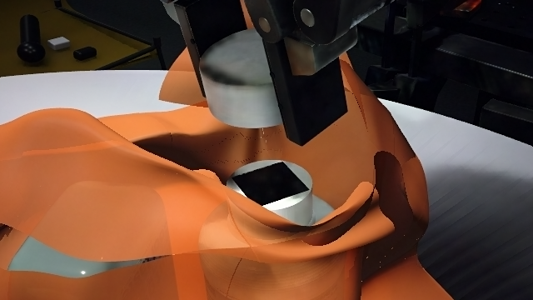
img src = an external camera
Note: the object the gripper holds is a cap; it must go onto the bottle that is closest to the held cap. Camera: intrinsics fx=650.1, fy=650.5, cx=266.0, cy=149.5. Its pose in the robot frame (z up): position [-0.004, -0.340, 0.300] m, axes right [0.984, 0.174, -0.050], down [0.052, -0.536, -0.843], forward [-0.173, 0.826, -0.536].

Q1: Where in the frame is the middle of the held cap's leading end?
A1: (265, 94)
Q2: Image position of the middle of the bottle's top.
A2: (269, 183)
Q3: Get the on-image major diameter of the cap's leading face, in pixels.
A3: 117 px
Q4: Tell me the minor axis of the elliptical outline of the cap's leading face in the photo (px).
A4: 61 px
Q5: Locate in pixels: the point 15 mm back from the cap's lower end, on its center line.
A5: (258, 54)
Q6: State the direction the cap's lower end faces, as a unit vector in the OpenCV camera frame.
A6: [0.15, 0.79, 0.59]
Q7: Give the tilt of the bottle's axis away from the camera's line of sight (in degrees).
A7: 55 deg
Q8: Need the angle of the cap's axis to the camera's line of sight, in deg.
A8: 59 deg
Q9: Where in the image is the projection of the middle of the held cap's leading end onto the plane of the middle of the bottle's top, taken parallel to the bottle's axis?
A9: (270, 177)
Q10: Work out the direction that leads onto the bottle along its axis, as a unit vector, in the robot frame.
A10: [0.00, 0.00, -1.00]
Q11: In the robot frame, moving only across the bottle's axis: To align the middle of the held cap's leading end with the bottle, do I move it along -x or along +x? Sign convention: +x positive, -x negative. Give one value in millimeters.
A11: 0
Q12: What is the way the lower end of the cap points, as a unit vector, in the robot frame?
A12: [0.09, 0.09, -0.99]
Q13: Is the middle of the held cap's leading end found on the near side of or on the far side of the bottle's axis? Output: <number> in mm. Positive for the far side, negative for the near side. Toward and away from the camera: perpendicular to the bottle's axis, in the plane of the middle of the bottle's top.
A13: +4
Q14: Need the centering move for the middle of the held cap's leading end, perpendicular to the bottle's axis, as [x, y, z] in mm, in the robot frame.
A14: [0.1, -4.1, 0.0]
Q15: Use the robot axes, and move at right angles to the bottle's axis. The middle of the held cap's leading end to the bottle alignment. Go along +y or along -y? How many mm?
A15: -y, 4 mm
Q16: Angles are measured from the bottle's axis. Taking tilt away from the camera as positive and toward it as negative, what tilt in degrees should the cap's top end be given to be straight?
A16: +4°
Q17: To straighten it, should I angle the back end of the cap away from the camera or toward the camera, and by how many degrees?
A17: Away from the camera, 4 degrees
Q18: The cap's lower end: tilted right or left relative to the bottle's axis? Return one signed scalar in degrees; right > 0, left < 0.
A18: +6
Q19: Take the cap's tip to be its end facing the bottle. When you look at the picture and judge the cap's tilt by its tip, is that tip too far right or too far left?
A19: The tip is too far right.
